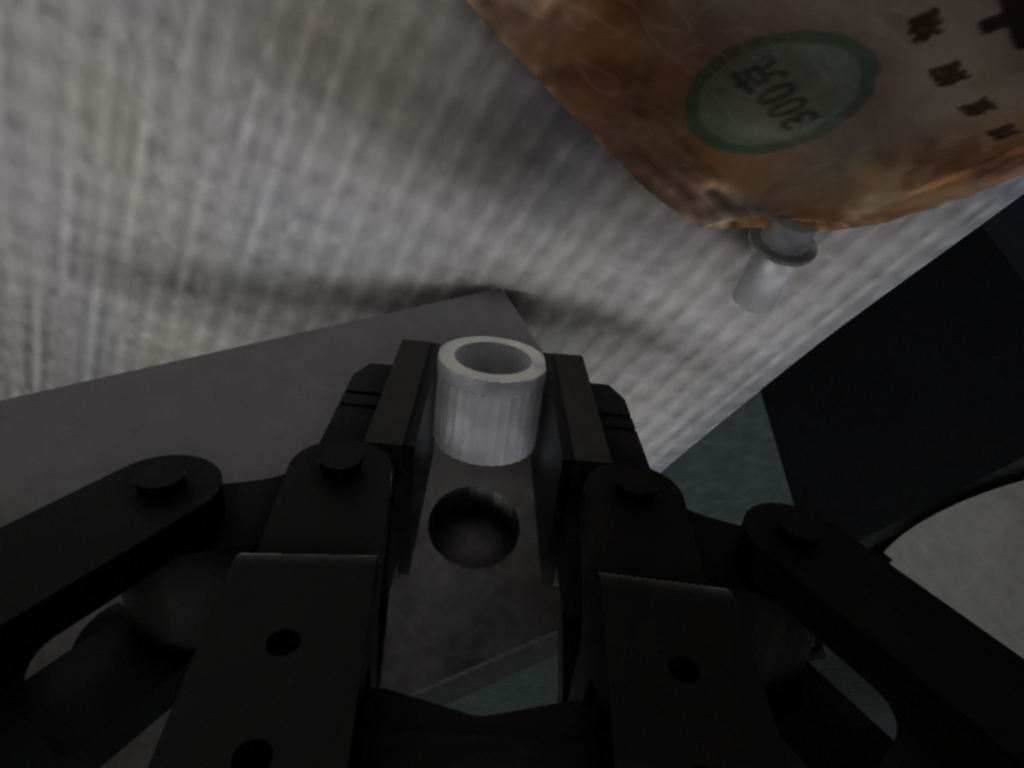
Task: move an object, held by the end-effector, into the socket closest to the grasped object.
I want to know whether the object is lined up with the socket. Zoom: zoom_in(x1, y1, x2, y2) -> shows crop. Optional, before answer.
zoom_in(350, 360, 650, 660)
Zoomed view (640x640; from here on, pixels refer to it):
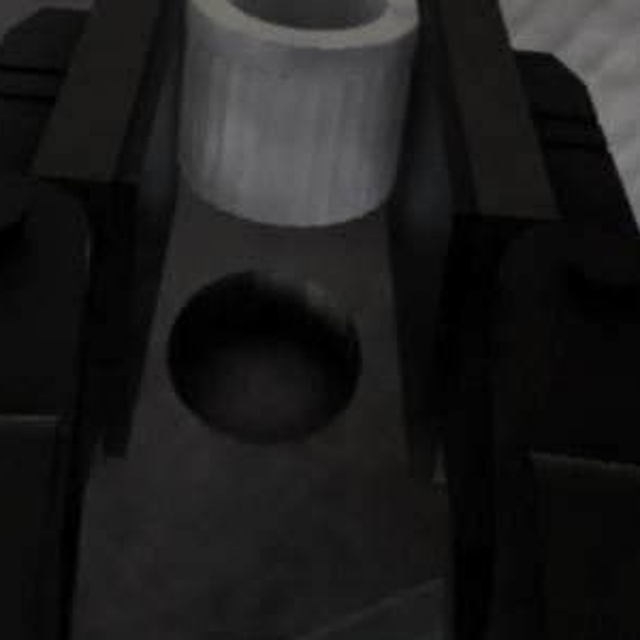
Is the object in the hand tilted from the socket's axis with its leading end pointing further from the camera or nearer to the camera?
Nearer
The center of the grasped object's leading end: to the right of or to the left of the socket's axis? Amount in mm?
Right, 0.1 mm
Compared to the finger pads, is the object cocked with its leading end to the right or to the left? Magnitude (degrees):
Left, 0.5 degrees
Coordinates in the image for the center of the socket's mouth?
(265, 352)
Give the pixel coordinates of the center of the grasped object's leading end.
(286, 169)
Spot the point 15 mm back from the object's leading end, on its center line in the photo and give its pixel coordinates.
(304, 11)
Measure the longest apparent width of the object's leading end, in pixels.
219 px
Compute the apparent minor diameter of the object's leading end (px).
113 px
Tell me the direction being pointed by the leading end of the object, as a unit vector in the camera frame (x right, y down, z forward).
[-0.11, 0.89, 0.44]
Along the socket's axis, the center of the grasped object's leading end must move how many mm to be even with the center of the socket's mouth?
31.2 mm
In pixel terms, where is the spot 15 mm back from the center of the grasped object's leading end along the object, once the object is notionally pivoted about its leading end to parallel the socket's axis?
(299, 54)
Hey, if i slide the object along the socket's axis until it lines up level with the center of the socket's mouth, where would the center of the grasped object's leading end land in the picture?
(265, 353)
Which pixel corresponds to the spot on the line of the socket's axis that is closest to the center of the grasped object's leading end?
(285, 169)
